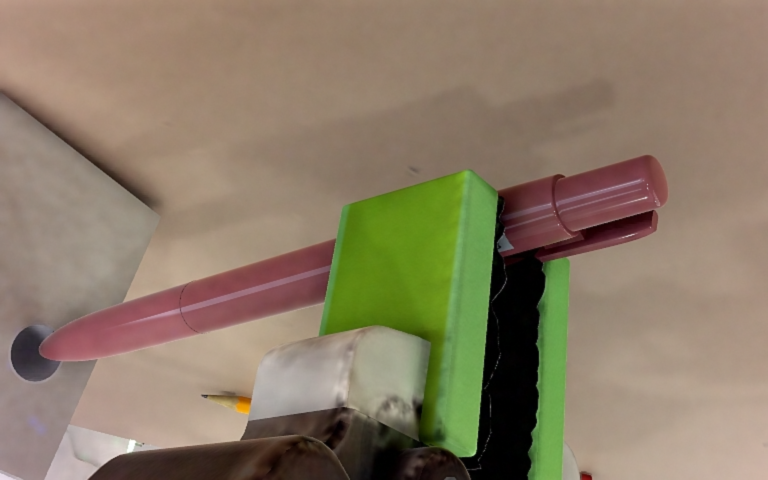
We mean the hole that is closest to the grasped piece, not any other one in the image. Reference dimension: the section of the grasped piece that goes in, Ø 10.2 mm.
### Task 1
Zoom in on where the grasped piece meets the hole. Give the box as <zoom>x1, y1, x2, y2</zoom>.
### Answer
<zoom>0, 210, 230, 440</zoom>
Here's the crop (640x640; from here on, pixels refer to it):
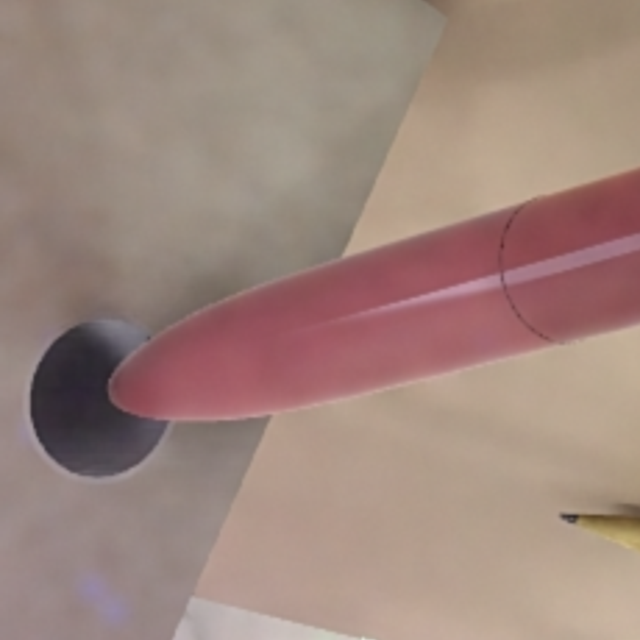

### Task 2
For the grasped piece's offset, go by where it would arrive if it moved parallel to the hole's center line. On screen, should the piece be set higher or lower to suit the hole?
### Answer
lower

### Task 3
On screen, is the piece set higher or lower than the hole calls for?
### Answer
higher

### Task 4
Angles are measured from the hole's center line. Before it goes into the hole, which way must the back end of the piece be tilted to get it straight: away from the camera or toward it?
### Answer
The back end must be tilted 3° away from the camera.

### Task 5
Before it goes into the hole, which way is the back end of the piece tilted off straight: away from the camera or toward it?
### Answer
The back end is tilted 3° toward the camera.

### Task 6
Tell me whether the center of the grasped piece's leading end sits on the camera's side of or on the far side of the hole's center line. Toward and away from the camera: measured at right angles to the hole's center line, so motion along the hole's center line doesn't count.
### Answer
Far side

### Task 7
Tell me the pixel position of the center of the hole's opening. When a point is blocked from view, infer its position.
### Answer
(103, 398)

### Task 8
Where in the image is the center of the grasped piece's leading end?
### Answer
(125, 389)

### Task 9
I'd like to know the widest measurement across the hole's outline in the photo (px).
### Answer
159

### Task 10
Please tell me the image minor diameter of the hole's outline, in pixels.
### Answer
141

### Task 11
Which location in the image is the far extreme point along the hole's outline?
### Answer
(173, 396)

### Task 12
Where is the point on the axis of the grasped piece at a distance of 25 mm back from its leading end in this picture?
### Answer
(303, 340)

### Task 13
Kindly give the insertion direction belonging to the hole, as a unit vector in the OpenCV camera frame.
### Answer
[-0.81, 0.09, 0.57]

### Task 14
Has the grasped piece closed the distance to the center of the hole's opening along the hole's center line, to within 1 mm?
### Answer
Yes

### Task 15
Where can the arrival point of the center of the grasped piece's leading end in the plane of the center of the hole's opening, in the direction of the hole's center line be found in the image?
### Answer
(119, 389)

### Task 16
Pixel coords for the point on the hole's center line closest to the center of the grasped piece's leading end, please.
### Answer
(109, 397)
